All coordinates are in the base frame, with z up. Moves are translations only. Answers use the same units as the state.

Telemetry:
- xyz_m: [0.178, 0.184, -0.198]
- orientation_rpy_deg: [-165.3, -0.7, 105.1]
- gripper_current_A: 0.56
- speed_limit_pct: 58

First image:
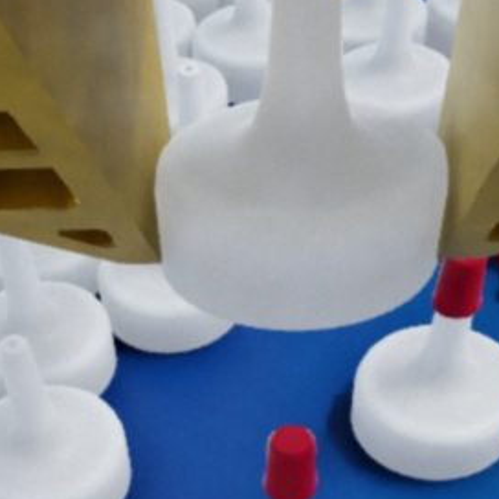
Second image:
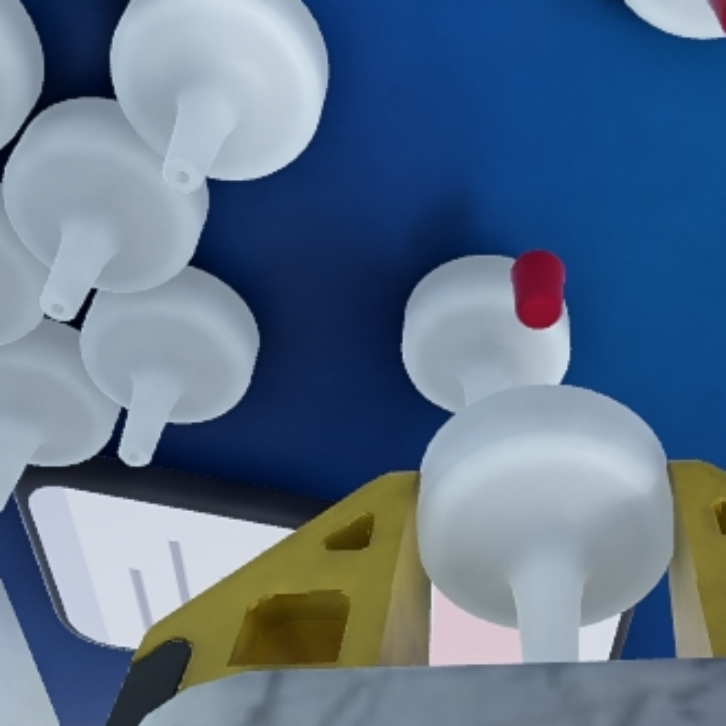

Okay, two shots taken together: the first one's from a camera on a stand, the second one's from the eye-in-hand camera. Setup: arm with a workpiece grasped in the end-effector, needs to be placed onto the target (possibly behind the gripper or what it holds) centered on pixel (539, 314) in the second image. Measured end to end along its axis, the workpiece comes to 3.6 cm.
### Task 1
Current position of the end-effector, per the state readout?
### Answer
[0.178, 0.184, -0.198]

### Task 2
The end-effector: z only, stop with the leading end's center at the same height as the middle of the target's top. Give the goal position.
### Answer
[0.178, 0.184, -0.232]
